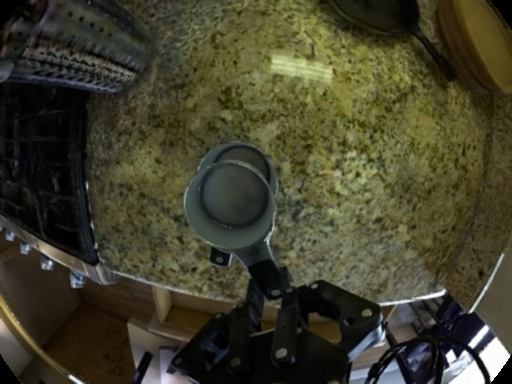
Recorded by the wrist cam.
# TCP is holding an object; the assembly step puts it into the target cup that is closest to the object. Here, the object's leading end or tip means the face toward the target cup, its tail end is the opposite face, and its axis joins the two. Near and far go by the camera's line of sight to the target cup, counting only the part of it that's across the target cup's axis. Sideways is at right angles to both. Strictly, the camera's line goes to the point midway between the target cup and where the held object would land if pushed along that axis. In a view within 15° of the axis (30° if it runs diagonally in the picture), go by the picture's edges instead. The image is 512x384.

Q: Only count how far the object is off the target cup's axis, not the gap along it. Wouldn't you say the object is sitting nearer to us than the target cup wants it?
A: No

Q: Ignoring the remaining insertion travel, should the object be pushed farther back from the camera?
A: No.

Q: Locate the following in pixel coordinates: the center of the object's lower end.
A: (233, 195)

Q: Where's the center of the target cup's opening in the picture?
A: (235, 183)

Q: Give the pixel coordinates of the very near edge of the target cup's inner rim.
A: (254, 147)

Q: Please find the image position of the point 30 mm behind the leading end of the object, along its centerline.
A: (228, 207)

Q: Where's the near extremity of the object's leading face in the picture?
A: (250, 164)

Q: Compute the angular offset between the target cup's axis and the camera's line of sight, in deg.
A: 15°

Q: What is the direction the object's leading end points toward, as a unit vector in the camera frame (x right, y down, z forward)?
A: [0.02, -0.27, 0.96]

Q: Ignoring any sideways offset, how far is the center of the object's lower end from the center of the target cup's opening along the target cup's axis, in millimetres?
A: Can't tell exactly at this size: about 10 to 33 mm. A closer look would help.

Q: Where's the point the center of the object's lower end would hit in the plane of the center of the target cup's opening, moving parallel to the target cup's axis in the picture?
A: (236, 188)
